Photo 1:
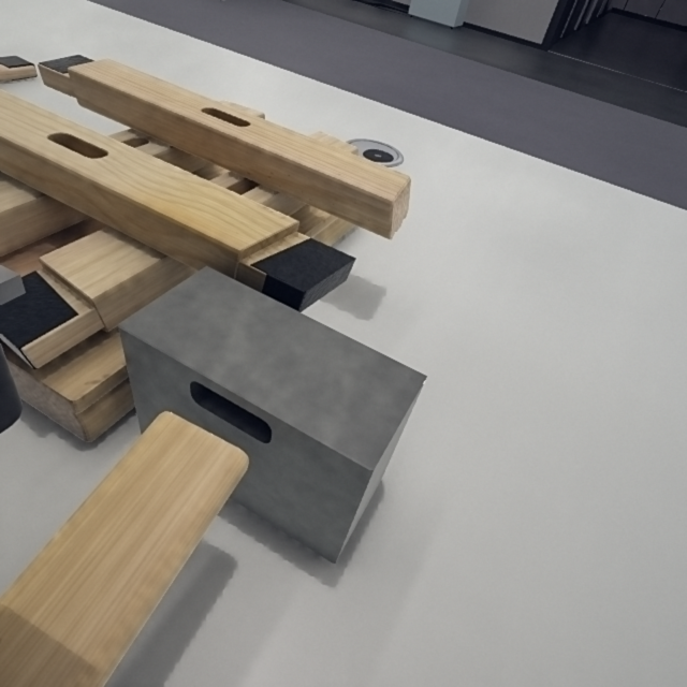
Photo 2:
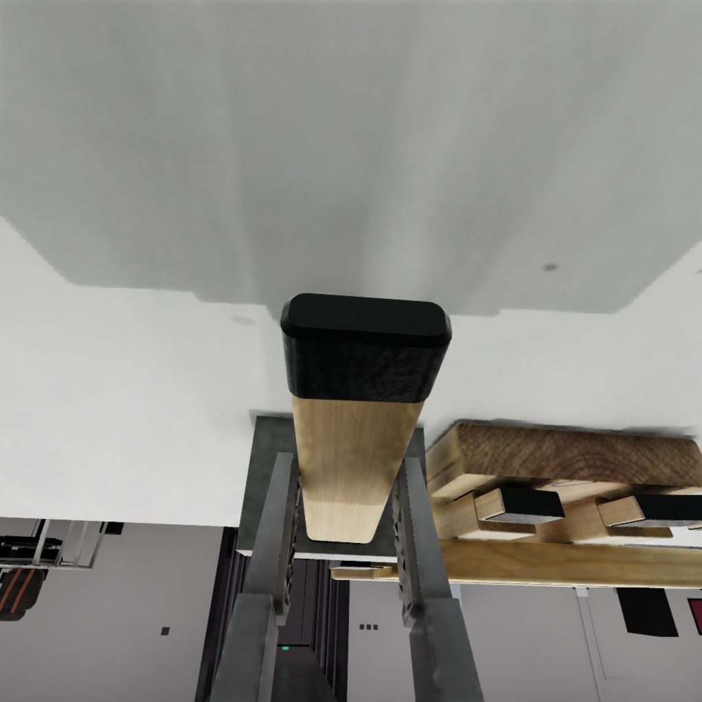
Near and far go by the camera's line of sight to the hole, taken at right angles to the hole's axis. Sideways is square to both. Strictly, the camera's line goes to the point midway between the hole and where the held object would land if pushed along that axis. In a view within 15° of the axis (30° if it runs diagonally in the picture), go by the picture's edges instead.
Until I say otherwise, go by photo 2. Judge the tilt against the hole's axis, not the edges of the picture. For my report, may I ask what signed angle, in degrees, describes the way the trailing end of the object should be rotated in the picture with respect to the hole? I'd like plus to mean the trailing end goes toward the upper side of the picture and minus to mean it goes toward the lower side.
-8°
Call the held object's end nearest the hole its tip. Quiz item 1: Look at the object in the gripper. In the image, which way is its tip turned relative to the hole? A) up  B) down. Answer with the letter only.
B
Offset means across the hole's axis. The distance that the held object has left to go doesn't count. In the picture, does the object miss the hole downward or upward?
It misses downward in the picture.
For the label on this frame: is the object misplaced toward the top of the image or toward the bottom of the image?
Bottom
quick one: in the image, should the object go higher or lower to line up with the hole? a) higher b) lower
a
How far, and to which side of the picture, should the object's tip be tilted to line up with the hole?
3° to the left
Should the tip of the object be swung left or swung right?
It should be swung left.
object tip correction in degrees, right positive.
-3
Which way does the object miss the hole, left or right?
left
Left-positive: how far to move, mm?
-0.9 mm
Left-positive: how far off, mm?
0.9 mm
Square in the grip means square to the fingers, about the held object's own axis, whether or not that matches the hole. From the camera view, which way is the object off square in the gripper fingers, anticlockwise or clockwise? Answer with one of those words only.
clockwise
